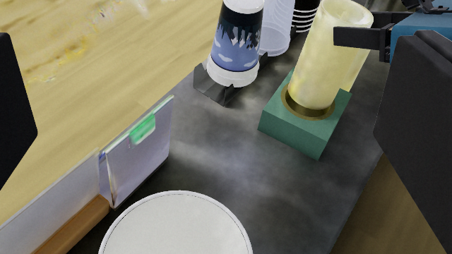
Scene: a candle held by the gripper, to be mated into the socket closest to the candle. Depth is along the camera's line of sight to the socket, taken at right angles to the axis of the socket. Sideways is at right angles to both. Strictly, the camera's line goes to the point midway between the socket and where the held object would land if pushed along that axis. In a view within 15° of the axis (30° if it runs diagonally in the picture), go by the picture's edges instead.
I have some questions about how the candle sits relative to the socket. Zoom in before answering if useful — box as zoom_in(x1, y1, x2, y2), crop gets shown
zoom_in(210, 0, 380, 170)
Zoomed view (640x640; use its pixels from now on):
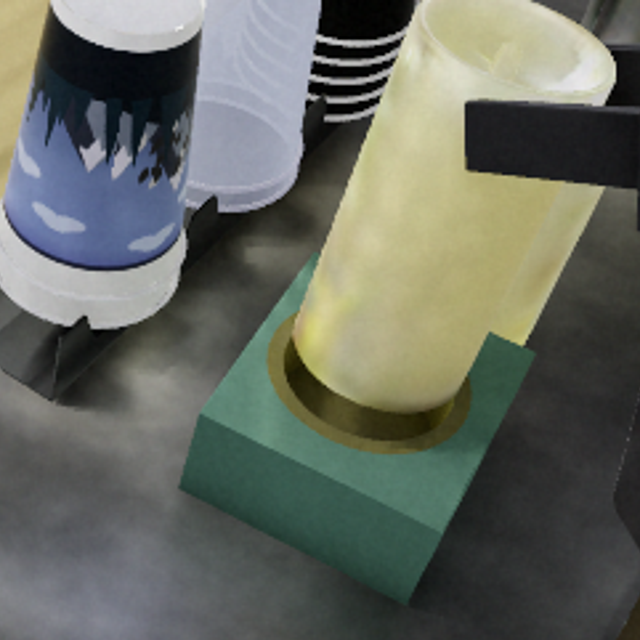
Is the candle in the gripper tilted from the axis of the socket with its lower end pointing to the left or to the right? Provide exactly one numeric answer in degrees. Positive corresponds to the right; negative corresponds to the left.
-2
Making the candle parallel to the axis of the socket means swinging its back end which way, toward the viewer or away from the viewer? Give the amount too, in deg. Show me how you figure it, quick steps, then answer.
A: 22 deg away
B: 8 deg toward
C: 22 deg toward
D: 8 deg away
If it were straight, the candle would be seen about 47° from end-on
It's seen about 55° from end-on
Its back end leans 55 - 47 = 8° away from the viewer, so its lower end points toward the viewer
Answer: B
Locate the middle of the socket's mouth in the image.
[369, 374]
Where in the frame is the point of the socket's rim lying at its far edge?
[391, 319]
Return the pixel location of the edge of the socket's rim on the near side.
[345, 432]
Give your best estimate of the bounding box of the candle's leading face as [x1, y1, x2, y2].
[292, 301, 459, 414]
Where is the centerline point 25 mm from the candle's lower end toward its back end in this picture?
[396, 309]
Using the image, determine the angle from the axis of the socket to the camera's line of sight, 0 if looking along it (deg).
46
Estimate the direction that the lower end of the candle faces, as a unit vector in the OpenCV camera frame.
[-0.19, 0.70, 0.69]
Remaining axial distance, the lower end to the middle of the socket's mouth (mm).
12.6 mm
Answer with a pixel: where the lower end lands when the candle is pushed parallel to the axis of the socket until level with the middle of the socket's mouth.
[368, 376]
